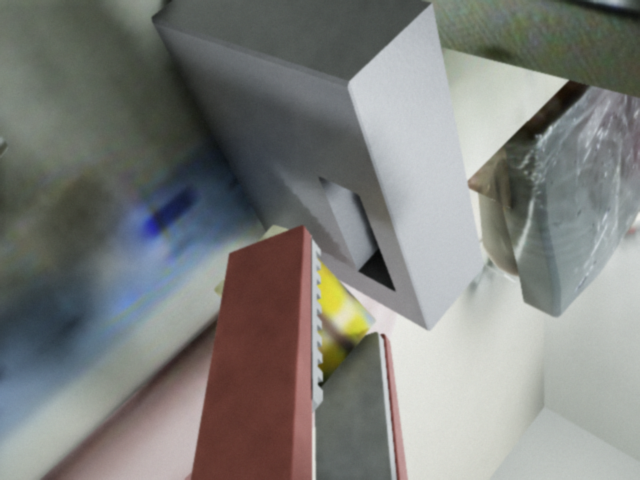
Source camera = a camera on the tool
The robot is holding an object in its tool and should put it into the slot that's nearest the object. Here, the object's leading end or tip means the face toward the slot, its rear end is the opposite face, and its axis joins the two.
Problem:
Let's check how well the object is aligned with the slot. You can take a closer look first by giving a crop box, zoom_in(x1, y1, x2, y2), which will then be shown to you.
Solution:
zoom_in(190, 130, 440, 380)
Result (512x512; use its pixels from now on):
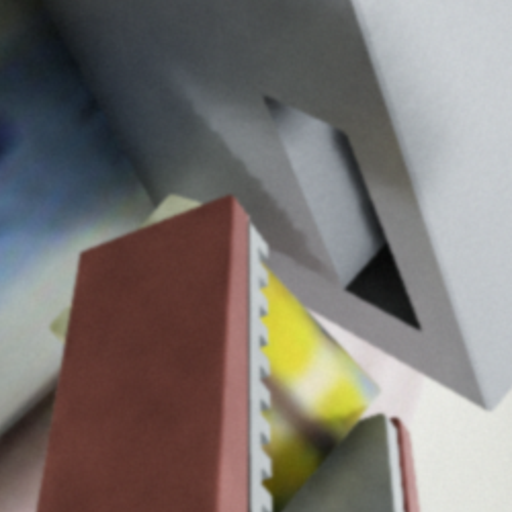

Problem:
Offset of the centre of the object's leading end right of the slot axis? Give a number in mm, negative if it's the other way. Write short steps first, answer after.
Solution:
Leading end at (280, 293), slot at (346, 219)
Gap along the axis ≈ 12.8 mm
Pushed straight in, it lands at (347, 221)
Its miss has a component of 2.0 px right
Scale that way ≈ 8.06 px/mm
Offset = 2.0 / 8.06 = 0.2 mm
Final answer: 0.2

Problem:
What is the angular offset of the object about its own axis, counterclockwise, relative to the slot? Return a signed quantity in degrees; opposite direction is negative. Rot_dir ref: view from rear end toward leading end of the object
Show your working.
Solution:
Across its leading end, its midline runs from (190, 197) to (363, 381)
Matched to the slot, that would run from (225, 214) to (328, 361)
So it's rolled about 24° counterclockwise
Final answer: 24

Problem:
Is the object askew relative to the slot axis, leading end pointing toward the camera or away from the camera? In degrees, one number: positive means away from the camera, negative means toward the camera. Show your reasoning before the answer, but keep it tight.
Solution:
If it were straight, the object would be seen about 72° from end-on
It's seen about 79° from end-on
Its rear end leans 79 - 72 = 7° away from the camera, so its leading end points toward the camera
Final answer: -7
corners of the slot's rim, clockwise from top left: (261, 93), (349, 134), (422, 332), (343, 289)
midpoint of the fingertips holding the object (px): (256, 355)
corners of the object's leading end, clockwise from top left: (172, 191), (210, 203), (385, 391), (342, 371)
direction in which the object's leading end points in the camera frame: [0.64, -0.73, 0.22]
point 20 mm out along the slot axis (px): (240, 333)
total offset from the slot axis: 0.4 mm
